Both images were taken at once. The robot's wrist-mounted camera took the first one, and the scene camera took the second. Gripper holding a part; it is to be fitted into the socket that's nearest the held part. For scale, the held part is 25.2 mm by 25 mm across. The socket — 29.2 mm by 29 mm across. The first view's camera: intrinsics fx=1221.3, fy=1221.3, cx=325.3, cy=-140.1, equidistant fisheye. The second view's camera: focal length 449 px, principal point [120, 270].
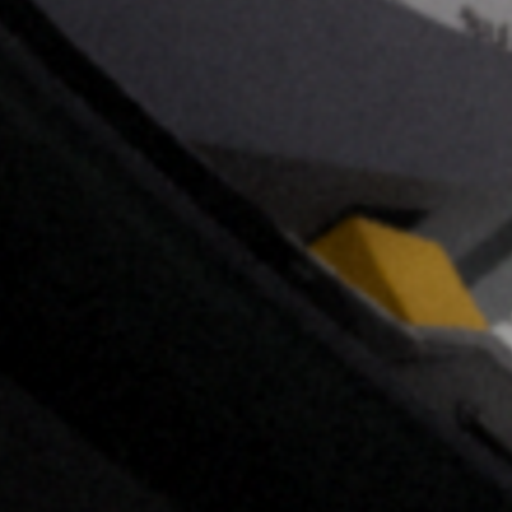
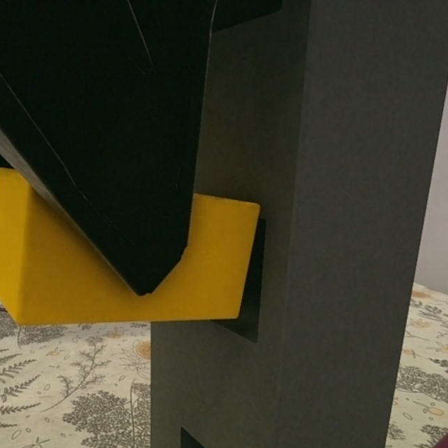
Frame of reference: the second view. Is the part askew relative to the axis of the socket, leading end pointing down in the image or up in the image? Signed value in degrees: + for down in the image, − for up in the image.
10
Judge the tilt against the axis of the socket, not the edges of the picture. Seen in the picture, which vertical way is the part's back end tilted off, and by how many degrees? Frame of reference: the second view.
Up, 10°
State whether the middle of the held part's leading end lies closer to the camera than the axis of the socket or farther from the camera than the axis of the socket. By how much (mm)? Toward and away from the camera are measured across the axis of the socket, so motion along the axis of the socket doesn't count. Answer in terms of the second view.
closer, 4.1 mm
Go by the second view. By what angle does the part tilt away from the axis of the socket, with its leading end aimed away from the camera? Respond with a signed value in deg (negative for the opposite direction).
3
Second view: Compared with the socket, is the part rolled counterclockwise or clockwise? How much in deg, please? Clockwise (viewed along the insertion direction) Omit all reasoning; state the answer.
0°
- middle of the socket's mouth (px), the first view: [321, 265]
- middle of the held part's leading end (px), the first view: [329, 277]
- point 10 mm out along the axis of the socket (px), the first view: [357, 321]
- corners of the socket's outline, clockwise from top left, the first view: [198, 323], [351, 203], [433, 210], [296, 316]
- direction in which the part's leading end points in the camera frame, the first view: [-0.42, -0.64, 0.64]
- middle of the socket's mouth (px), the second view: [218, 268]
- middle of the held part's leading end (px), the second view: [214, 251]
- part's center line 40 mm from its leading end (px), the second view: [54, 242]
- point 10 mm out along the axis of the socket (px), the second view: [186, 274]
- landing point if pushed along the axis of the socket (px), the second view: [226, 249]
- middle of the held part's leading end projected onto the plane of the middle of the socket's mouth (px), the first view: [316, 256]
